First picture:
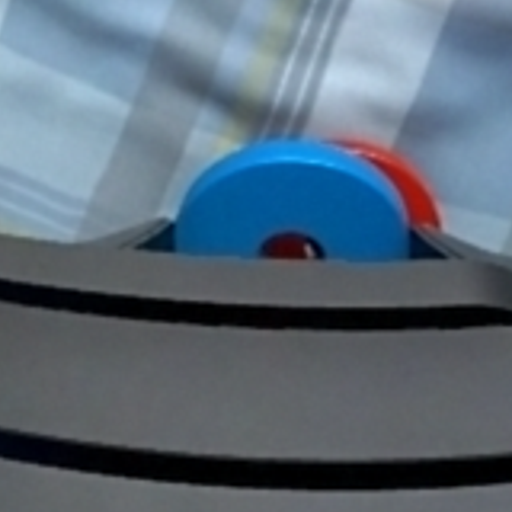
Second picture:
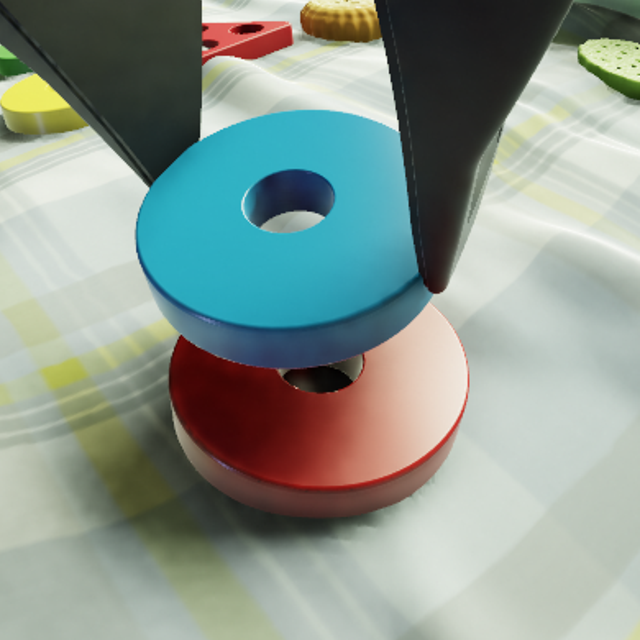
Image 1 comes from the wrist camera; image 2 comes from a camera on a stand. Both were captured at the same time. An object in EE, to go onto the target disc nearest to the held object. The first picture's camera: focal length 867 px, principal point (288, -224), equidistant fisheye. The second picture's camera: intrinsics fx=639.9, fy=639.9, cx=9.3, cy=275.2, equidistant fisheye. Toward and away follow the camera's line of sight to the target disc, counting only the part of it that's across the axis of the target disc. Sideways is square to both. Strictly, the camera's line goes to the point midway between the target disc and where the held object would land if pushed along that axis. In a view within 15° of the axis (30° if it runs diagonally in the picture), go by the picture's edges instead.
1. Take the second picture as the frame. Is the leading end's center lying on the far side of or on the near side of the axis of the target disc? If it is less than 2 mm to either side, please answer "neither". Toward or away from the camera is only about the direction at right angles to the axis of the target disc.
Far side
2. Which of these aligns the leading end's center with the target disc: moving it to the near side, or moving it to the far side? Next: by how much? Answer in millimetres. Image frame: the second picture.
11 mm to the near side
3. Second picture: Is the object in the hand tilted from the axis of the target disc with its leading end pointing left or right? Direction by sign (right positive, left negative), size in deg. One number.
5
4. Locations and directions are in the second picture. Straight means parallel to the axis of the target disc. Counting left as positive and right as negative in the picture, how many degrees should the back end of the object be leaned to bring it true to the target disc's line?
-5°
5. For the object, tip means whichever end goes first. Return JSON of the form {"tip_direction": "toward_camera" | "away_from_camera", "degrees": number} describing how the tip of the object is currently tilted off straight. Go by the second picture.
{"tip_direction": "away_from_camera", "degrees": 10}
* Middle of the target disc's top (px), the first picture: (336, 247)
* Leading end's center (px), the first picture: (292, 236)
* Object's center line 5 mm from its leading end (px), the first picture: (291, 250)
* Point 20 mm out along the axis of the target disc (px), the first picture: (338, 287)
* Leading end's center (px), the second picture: (295, 241)
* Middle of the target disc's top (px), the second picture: (320, 359)
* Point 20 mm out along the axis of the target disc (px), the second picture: (322, 243)
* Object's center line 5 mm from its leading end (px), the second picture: (291, 216)
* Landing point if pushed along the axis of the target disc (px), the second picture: (296, 307)
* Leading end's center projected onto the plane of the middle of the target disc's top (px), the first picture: (293, 214)
